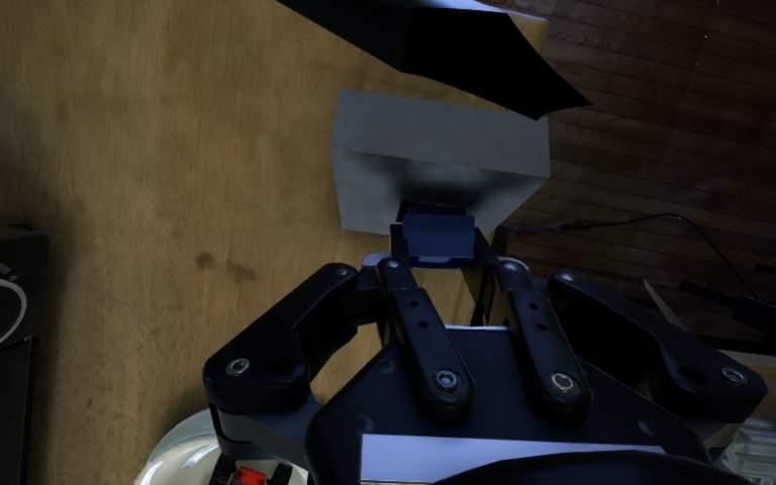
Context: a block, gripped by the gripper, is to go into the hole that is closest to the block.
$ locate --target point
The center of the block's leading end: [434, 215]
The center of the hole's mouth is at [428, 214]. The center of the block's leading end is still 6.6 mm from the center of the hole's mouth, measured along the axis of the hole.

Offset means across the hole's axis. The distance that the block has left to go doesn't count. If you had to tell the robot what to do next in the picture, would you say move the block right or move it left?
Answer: I'd say move it left.
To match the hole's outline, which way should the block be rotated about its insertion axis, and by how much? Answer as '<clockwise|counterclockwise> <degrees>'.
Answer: clockwise 3
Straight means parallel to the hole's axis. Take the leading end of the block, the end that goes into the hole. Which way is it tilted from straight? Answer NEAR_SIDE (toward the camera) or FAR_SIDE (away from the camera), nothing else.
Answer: NEAR_SIDE
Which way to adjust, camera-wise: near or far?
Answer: Far.
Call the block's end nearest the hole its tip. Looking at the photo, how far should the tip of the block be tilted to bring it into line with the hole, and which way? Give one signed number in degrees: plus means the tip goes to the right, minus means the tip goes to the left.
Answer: 4°
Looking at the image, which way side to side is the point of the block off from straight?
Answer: Left
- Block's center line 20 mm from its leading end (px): [434, 255]
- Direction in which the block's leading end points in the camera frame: [0.03, -0.97, 0.25]
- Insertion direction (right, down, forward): [0.11, -0.95, 0.31]
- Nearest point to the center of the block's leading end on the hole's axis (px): [427, 226]
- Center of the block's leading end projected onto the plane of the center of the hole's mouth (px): [434, 203]
